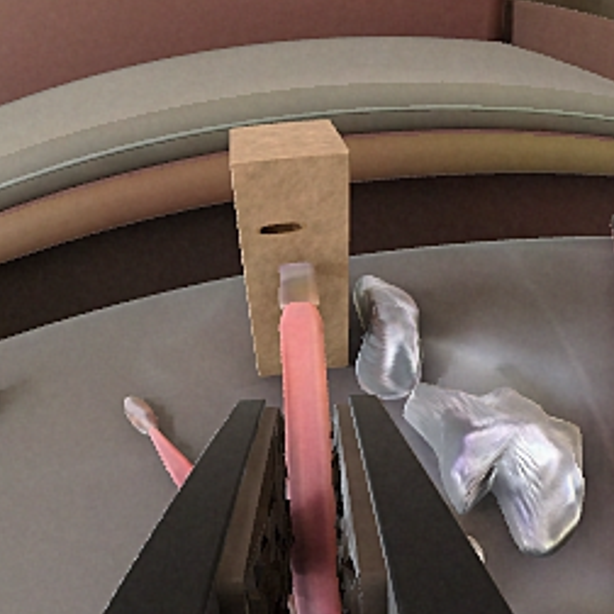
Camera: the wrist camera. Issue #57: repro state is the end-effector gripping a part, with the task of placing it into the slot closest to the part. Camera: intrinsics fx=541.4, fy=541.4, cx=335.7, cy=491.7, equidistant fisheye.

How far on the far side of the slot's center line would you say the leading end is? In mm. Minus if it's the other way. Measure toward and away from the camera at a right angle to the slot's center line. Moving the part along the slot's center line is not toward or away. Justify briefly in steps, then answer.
Leading end at x=297, y=265, slot at x=280, y=228
Gap along the axis ≈ 2.6 mm
Pushed straight in, it lands at x=296, y=260
Its miss has a component of 34.1 px further from the camera
Scale that way ≈ 3.68 px/mm
Offset = 34.1 / 3.68 = 9.3 mm
=> 9.3

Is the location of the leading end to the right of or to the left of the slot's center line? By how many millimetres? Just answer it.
1.9 mm right

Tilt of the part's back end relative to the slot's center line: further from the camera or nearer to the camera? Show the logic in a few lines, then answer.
If it were straight, the part would be seen about 30° from end-on
It's seen about 39° from end-on
Its back end leans 39 - 30 = 9° further from the camera, so its leading end points nearer to the camera
=> further

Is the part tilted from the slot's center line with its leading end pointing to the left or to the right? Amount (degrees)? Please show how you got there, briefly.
Leading end at x=297, y=265
50 mm back along its center line: x=308, y=443
If it were straight, that would be at x=331, y=413
The difference has a component of 28.6 px to the left
At about 5.82 px/mm, that's 28.6 / 5.82 = 4.9 mm
Its back end leans asin(4.9 / 50) = 6° that way, so its leading end points to the right
=> 6 degrees right
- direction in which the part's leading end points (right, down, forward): [-0.08, -0.89, 0.45]
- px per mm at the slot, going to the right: 4.4
